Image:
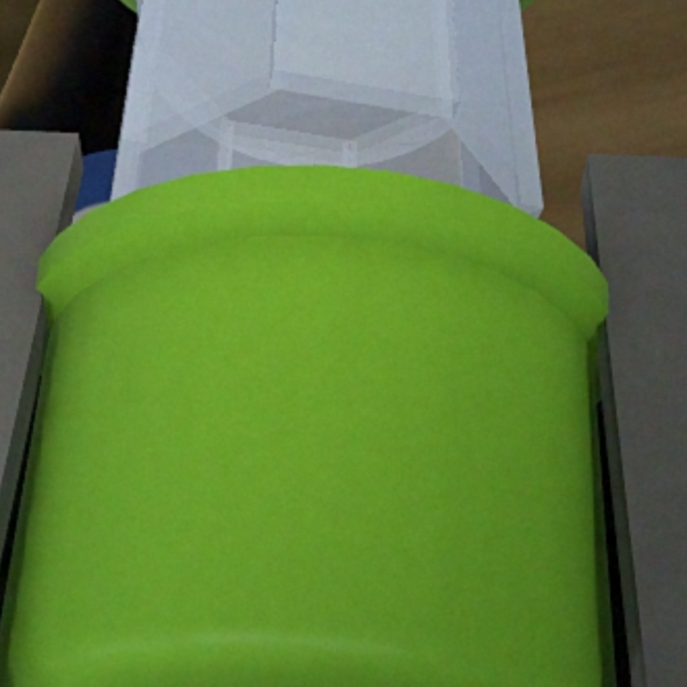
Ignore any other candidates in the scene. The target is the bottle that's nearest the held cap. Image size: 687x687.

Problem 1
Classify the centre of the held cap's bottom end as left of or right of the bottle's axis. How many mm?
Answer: 0.3 mm right
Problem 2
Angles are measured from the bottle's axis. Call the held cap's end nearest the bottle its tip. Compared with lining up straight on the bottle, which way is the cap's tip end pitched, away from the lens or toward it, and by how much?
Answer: Toward the lens, 8°
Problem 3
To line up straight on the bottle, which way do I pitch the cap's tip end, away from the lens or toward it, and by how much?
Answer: Away from the lens, 8°
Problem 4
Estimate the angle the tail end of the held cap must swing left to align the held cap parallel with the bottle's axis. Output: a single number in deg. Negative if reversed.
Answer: -2
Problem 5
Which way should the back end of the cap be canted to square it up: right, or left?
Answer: It should be canted right.
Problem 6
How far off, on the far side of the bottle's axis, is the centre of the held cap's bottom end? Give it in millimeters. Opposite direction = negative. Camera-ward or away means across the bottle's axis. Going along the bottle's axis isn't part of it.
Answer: -0.5
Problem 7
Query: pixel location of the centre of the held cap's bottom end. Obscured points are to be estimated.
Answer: (321,331)
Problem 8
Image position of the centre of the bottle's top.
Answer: (317,231)
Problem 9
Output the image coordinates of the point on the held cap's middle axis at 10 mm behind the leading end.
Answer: (312,498)
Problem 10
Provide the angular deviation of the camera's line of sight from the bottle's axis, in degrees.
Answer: 49
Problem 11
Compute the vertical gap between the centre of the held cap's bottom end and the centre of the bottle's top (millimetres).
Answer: 7.8
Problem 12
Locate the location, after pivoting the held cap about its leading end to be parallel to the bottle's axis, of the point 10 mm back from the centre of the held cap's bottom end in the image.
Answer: (318,486)
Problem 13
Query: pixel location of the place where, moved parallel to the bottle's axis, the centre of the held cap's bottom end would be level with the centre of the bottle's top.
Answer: (322,226)
